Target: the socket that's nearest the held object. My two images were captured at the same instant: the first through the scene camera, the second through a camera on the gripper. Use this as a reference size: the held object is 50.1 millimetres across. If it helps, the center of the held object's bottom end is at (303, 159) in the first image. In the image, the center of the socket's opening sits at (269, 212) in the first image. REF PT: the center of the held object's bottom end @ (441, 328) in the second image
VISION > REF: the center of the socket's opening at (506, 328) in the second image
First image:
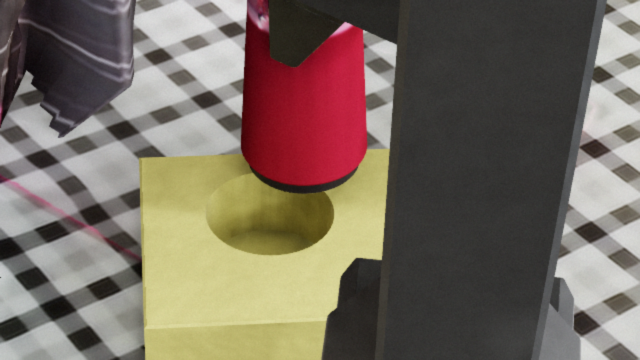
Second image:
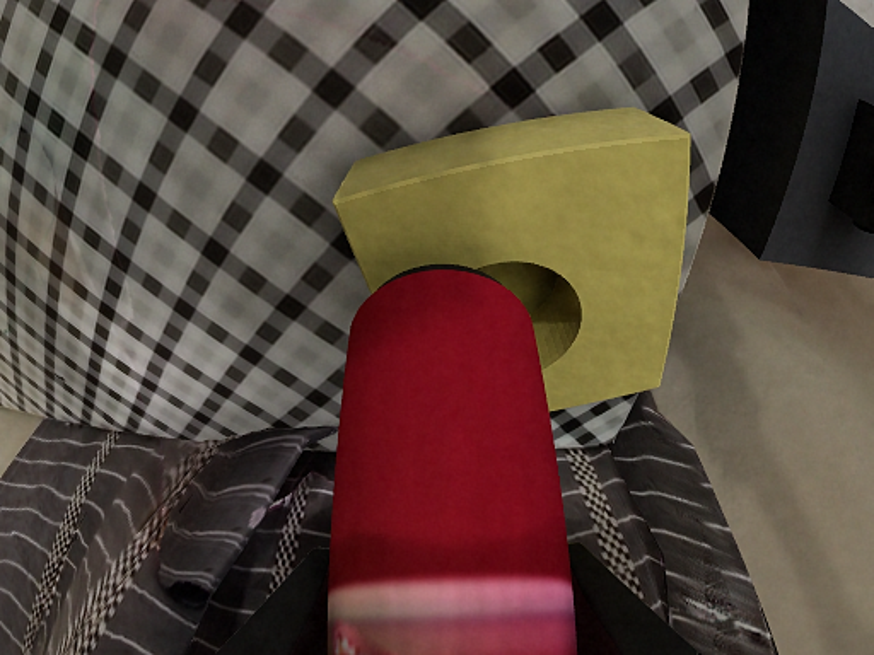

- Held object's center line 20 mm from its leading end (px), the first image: (304, 119)
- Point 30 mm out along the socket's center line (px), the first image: (271, 152)
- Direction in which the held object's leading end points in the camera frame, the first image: [-0.01, 0.77, 0.64]
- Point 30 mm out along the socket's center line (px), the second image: (521, 400)
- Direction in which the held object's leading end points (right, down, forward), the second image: [-0.02, -0.67, 0.75]
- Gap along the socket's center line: 11.2 mm
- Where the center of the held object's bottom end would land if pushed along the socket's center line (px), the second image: (440, 304)
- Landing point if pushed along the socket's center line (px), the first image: (303, 181)
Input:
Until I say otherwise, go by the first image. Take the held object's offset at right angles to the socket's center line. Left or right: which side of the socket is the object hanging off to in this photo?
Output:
right
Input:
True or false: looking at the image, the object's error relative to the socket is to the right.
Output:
True
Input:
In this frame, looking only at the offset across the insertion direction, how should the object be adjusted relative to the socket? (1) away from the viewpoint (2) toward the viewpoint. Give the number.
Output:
2
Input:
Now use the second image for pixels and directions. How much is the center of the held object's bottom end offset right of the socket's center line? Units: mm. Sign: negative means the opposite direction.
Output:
-19.8
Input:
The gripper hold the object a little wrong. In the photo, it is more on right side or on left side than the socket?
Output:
Left side
